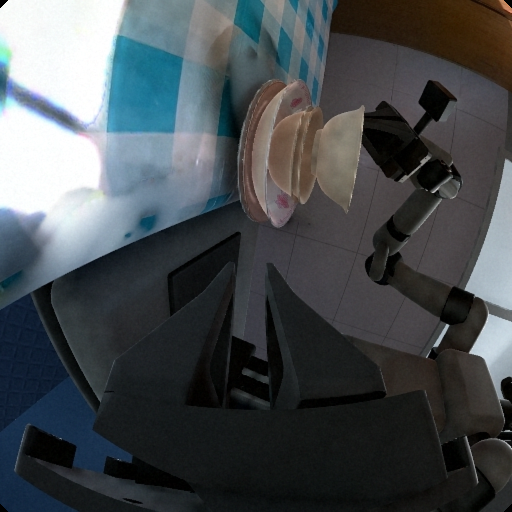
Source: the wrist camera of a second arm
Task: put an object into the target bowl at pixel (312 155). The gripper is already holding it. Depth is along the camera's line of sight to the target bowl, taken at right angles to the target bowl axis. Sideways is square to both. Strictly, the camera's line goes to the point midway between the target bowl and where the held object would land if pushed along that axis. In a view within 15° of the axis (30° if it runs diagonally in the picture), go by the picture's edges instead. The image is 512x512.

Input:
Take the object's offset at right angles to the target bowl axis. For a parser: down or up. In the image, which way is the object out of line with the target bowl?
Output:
up

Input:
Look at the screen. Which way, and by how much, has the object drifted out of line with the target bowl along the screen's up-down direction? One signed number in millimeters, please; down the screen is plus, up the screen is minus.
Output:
-3.9 mm

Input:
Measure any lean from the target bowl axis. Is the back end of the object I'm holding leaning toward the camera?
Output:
No.

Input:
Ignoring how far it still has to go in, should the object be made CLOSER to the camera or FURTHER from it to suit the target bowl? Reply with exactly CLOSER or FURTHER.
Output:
FURTHER

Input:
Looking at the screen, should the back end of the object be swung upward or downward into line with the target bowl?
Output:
downward

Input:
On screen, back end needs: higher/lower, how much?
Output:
Lower, 2°
